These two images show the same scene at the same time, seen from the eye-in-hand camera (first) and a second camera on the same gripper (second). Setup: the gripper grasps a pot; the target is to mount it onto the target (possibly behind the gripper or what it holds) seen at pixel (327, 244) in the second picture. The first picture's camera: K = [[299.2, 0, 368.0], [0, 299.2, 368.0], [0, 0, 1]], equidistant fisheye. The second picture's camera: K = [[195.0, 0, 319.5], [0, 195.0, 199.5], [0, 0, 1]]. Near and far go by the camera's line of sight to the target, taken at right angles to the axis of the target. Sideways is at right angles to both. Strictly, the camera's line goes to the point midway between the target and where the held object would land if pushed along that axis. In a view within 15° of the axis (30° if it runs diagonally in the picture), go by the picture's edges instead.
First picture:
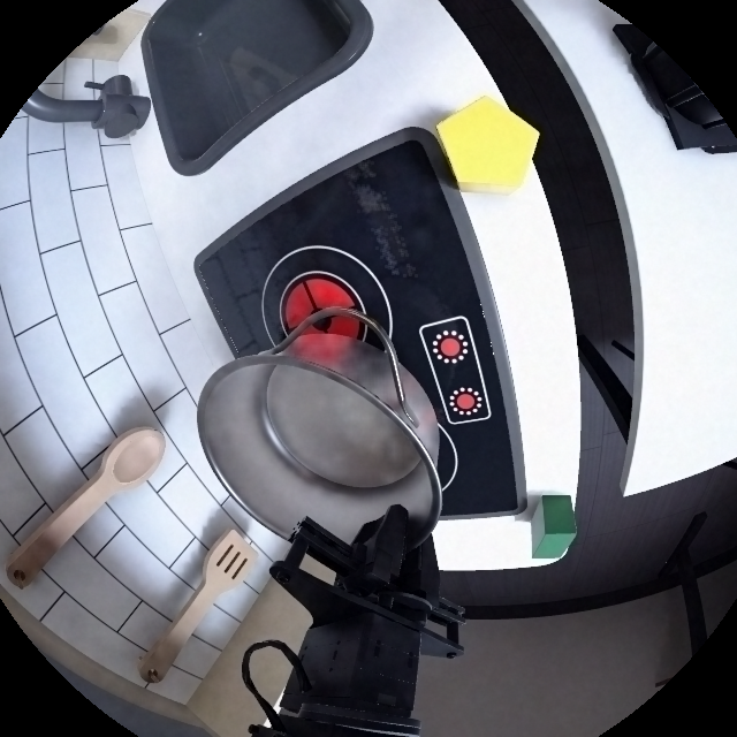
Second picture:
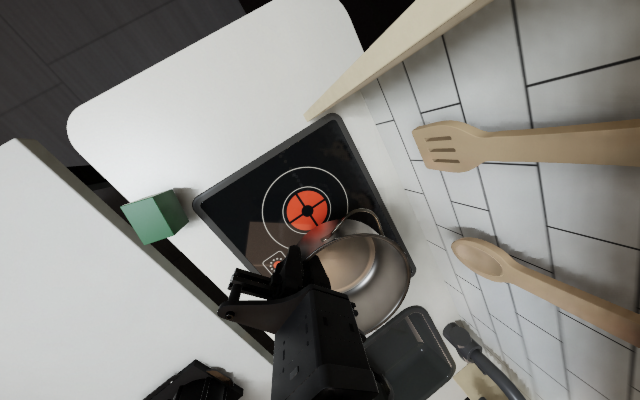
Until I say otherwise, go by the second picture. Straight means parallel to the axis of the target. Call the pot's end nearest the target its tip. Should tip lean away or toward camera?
away

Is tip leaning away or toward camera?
toward

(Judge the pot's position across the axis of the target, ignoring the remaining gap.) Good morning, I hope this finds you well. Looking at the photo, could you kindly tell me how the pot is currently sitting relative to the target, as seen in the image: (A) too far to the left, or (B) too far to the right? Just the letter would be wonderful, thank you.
A

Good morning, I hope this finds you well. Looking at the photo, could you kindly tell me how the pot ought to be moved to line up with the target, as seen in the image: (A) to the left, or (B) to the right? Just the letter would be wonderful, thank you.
B

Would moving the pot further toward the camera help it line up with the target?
Yes

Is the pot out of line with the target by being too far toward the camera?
No

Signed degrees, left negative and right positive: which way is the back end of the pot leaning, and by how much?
-4°
